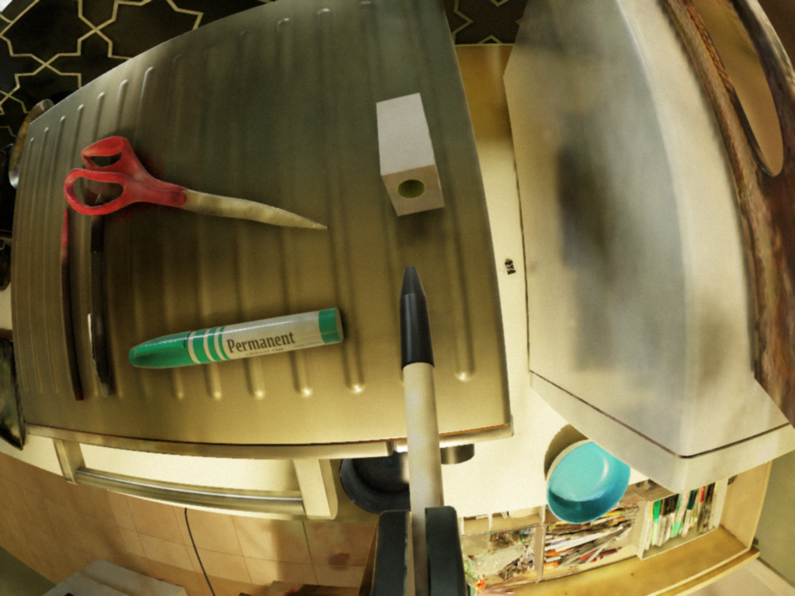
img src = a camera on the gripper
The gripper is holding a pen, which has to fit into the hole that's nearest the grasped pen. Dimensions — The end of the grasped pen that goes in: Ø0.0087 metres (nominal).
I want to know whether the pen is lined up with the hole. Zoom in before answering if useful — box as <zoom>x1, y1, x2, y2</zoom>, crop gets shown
<zoom>310, 110, 530, 330</zoom>
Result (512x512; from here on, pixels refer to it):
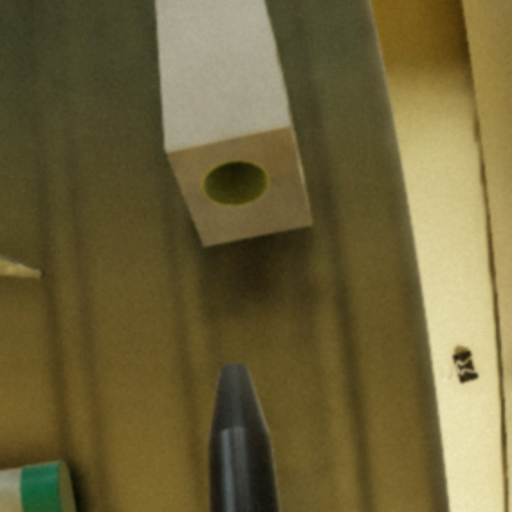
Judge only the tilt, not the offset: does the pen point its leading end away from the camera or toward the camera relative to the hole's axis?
away
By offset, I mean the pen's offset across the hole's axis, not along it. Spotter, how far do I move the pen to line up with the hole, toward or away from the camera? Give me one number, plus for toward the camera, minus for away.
+4.9 mm
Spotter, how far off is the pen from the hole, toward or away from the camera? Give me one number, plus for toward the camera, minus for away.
-4.9 mm
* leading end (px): [233, 370]
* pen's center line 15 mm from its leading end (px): [241, 464]
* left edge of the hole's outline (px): [203, 187]
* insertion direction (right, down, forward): [-0.07, -0.89, 0.45]
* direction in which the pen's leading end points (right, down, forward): [-0.04, -0.83, 0.55]
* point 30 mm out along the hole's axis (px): [257, 352]
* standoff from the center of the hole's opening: 29.4 mm
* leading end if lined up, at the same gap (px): [256, 348]
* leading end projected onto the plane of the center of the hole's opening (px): [216, 207]
